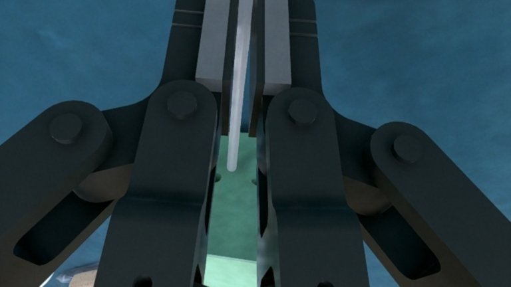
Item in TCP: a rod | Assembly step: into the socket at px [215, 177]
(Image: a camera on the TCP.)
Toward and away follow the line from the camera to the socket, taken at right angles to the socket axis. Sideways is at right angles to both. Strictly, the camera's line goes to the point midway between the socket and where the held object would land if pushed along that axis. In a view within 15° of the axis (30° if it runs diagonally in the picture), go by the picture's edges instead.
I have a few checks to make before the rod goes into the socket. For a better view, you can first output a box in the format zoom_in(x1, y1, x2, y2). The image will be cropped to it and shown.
zoom_in(180, 100, 280, 200)
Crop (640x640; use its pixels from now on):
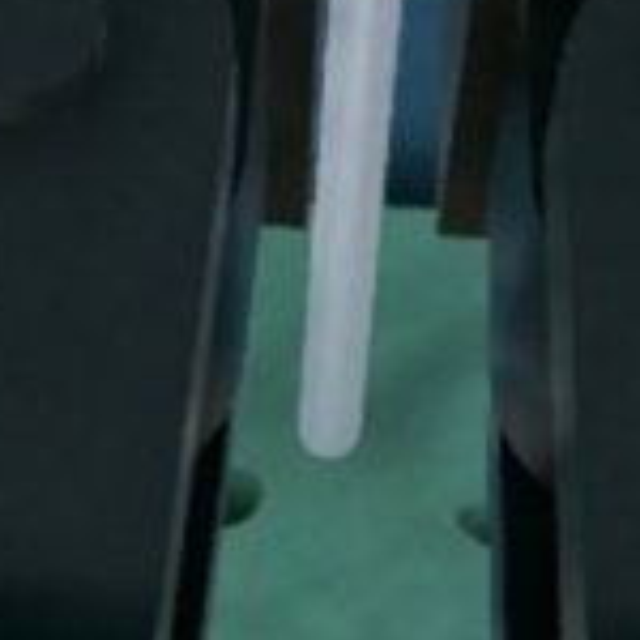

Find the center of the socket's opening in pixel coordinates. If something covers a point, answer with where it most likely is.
(227, 497)

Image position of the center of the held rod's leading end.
(328, 434)

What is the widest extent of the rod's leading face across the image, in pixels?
61

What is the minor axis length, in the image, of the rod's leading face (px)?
53

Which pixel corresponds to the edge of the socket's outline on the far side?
(217, 470)

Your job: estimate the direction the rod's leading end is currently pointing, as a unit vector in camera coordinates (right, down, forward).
[-0.09, 0.53, 0.84]

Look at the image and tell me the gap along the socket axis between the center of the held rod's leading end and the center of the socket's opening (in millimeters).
3.7

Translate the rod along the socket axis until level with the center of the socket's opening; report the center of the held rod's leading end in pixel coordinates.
(339, 463)

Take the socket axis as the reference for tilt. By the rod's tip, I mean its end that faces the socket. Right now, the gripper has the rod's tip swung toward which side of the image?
Left

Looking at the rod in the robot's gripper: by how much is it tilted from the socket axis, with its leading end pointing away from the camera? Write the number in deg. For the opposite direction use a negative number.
13.2
